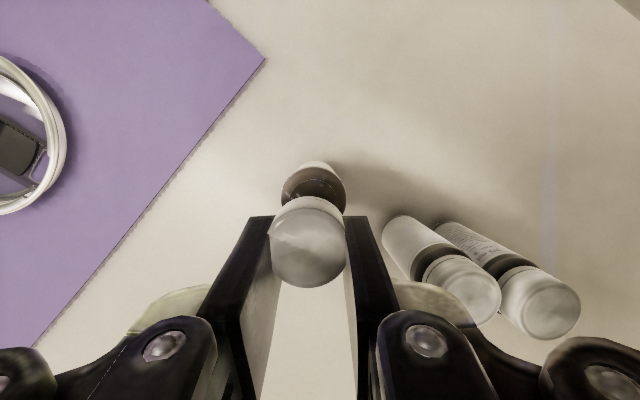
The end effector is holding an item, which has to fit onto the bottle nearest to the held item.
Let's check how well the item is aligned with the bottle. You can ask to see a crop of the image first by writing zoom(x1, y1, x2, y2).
zoom(210, 140, 360, 290)
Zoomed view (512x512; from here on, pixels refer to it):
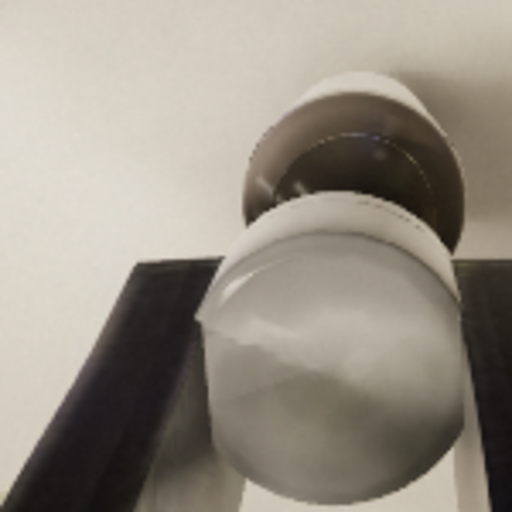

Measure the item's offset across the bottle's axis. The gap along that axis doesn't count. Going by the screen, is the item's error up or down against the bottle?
The error is down on the screen.

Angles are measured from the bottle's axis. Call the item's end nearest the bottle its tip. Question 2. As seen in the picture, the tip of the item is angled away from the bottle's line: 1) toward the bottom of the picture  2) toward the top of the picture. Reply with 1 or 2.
2

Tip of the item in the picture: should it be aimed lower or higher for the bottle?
lower

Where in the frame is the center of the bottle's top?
[353, 222]

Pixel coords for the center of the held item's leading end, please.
[339, 314]

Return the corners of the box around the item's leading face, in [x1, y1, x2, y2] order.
[213, 191, 464, 430]

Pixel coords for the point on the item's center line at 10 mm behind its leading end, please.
[333, 358]

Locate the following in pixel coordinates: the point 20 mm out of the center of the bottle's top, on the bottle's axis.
[348, 271]

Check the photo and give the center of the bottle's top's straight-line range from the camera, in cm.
9.2 cm

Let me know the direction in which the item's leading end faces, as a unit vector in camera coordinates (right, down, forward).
[0.01, -0.22, 0.98]

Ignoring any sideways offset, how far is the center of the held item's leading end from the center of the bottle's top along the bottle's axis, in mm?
Unclear when looking along the axis: about 8 to 19 mm. A look from the side would help.

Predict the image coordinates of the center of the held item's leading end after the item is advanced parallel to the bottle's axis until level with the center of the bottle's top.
[343, 278]

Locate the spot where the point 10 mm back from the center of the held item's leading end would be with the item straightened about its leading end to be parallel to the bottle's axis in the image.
[335, 352]
